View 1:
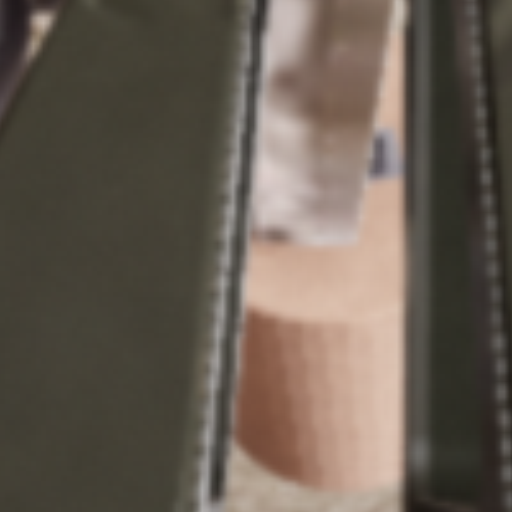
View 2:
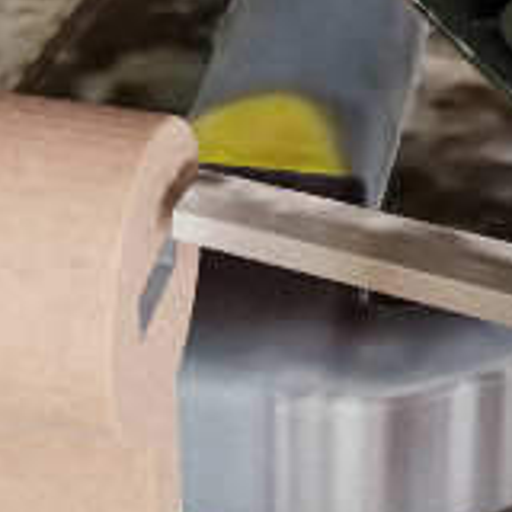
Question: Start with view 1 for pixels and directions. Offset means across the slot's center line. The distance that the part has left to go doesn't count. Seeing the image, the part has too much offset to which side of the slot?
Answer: The left
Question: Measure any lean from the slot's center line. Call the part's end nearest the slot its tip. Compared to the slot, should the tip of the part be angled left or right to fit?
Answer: Right.
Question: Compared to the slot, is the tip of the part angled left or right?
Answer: Left.
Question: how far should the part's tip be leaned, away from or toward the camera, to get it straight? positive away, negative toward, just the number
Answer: +3°
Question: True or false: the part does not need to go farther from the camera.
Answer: False
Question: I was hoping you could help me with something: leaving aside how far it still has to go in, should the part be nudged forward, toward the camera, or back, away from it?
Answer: back
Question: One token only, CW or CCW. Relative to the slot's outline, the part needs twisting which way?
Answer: CCW
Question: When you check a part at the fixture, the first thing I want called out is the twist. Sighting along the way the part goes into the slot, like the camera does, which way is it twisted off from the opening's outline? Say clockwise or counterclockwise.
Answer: clockwise
